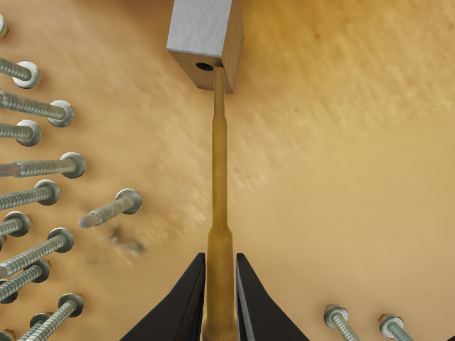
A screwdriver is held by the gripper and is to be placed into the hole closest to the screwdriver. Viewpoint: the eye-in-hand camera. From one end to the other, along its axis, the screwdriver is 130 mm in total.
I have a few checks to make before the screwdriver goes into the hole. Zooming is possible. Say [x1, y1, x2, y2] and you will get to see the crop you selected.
[170, 30, 280, 140]
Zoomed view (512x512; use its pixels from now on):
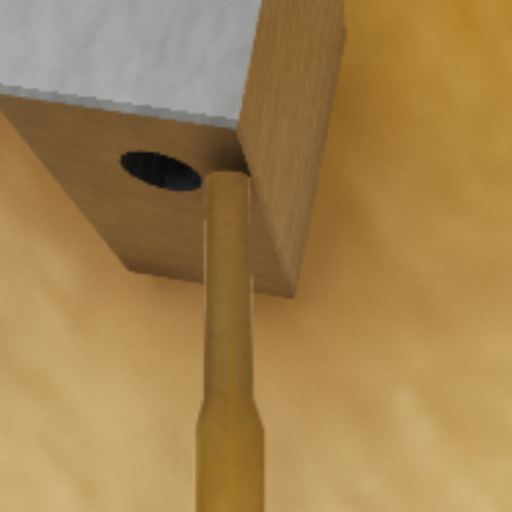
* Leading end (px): (227, 177)
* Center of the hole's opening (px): (161, 172)
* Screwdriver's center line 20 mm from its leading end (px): (229, 436)
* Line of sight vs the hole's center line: 71 degrees
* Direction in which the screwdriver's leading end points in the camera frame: [0.00, -0.98, -0.18]
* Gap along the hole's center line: 1 mm
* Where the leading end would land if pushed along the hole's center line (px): (229, 169)
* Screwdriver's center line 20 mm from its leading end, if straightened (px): (179, 429)

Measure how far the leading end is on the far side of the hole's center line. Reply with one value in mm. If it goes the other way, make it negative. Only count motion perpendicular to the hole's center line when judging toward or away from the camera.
-4

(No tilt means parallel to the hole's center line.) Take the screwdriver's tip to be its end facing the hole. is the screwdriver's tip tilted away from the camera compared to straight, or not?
no

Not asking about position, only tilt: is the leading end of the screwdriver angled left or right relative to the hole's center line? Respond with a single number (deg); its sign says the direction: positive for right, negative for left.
-12

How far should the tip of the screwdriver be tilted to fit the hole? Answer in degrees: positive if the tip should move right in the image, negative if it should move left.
+12°
